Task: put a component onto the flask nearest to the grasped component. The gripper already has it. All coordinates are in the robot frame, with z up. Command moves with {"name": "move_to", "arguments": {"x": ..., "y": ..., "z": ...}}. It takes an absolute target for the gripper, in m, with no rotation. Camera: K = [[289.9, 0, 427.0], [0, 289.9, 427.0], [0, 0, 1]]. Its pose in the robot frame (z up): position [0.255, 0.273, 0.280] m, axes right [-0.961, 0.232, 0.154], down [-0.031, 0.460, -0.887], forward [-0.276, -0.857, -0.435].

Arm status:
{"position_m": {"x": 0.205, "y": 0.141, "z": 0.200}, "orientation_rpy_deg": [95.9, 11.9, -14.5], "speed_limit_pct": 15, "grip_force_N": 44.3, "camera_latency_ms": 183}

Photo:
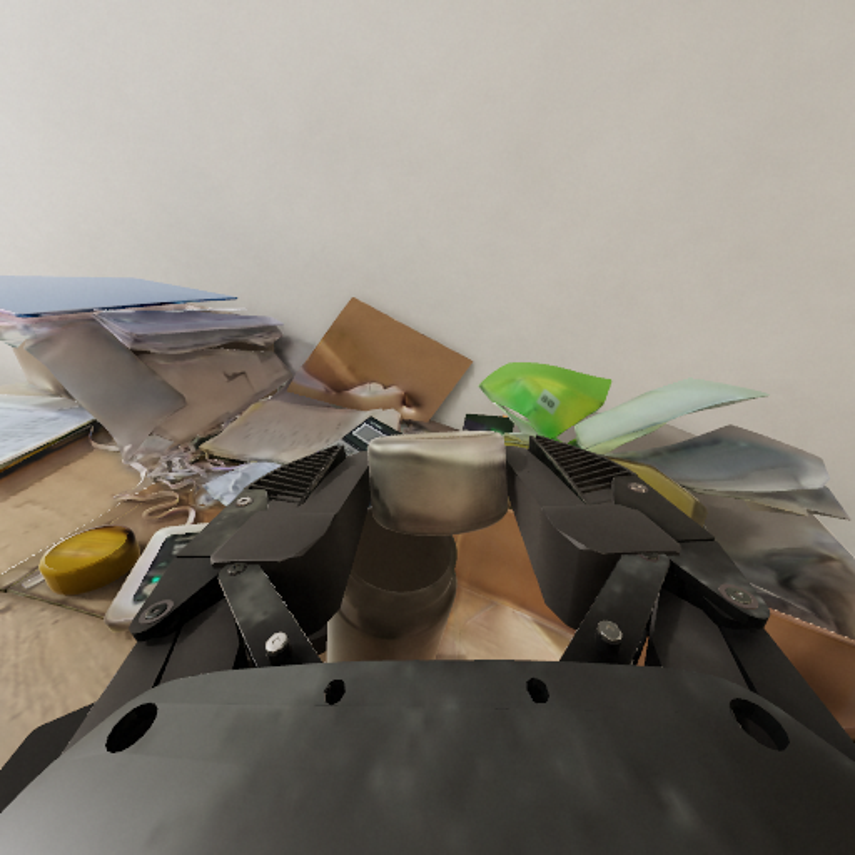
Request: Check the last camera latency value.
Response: 183 ms
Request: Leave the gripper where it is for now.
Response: {"name": "move_to", "arguments": {"x": 0.205, "y": 0.141, "z": 0.200}}
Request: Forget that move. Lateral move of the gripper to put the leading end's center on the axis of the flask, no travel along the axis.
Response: {"name": "move_to", "arguments": {"x": 0.223, "y": 0.145, "z": 0.200}}
